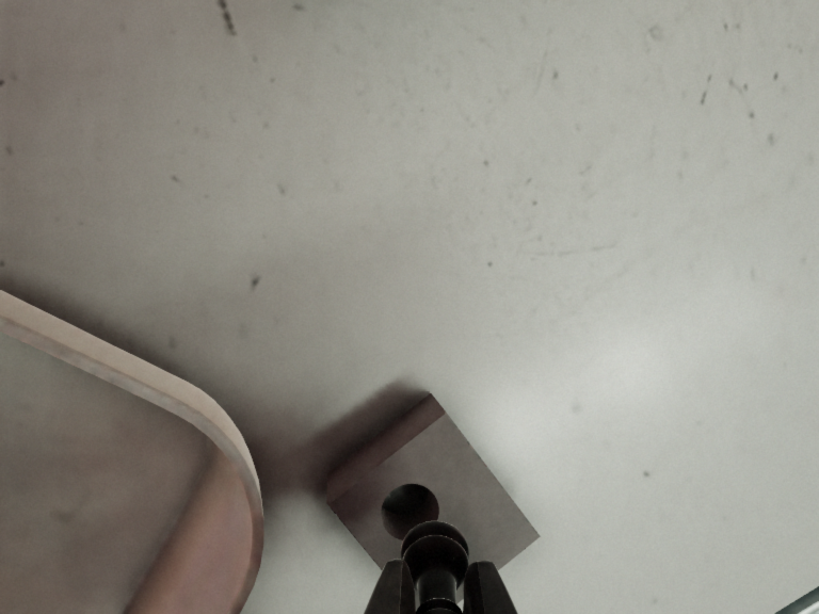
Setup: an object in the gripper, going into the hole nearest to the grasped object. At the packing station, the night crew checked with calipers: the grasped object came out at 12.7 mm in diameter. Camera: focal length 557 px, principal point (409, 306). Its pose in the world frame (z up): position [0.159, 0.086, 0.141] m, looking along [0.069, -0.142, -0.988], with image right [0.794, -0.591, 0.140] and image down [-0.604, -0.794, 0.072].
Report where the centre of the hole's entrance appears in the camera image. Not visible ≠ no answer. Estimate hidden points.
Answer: (410, 512)

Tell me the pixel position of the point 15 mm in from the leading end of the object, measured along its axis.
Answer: (438, 610)

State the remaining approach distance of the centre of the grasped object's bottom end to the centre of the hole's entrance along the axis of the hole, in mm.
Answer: 22 mm

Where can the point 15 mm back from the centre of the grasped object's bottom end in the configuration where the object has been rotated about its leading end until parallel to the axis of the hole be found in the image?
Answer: (451, 594)

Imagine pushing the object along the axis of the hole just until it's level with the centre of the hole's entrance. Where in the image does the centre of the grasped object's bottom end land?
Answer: (416, 500)

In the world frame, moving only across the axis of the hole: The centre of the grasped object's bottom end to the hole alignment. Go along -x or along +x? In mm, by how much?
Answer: -x, 3 mm

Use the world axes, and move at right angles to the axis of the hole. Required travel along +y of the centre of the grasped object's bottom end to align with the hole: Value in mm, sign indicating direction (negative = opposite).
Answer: -1

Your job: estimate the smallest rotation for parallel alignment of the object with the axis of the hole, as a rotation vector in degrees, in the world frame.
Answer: [-4, 13, 0]

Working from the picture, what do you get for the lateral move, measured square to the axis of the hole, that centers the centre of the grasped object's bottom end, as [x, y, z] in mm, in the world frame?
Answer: [-2.8, -1.2, 0.0]

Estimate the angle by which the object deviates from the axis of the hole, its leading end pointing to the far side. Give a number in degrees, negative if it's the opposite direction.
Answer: -8

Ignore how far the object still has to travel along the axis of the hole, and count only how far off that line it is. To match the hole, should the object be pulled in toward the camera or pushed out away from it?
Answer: Pushed out

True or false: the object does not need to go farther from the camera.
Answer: False

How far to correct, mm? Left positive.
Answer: 2 mm

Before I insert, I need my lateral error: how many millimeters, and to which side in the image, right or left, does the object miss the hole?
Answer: 2 mm, right

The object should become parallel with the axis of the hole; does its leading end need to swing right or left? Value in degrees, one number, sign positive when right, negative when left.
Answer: -11

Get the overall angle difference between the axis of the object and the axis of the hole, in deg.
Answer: 13°
